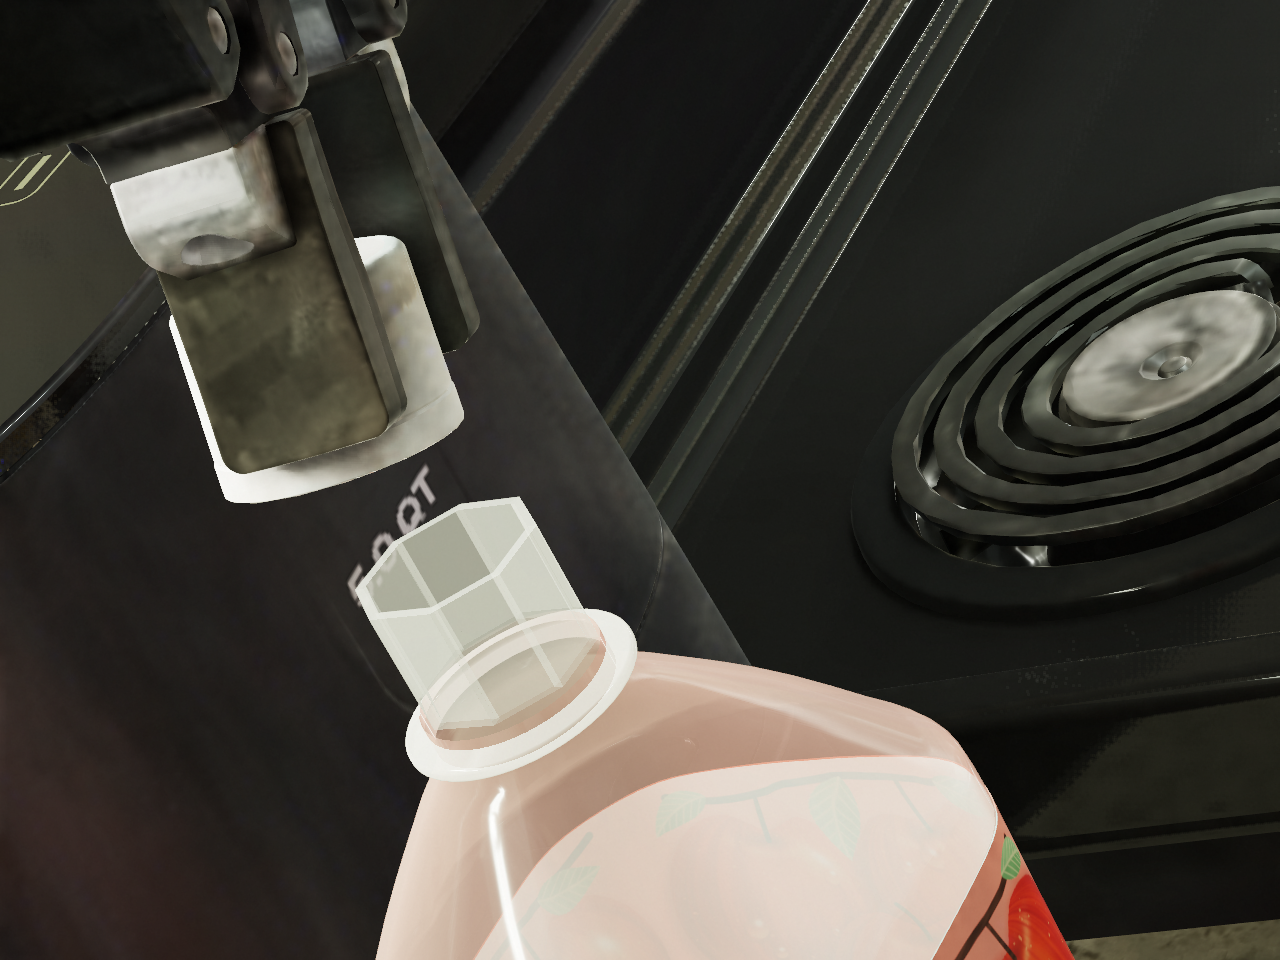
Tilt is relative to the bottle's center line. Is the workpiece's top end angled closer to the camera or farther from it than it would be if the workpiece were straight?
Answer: It's angled farther from the camera.
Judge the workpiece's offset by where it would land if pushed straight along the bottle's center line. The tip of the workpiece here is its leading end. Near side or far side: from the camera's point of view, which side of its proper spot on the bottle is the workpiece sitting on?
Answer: Near side
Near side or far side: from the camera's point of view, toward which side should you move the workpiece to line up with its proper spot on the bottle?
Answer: Far side
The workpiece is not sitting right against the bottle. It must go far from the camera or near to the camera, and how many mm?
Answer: Far from the camera, by 4 mm.
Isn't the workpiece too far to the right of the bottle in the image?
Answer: No
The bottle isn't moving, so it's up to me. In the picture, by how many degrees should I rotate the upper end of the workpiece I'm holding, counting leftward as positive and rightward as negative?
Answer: 11°
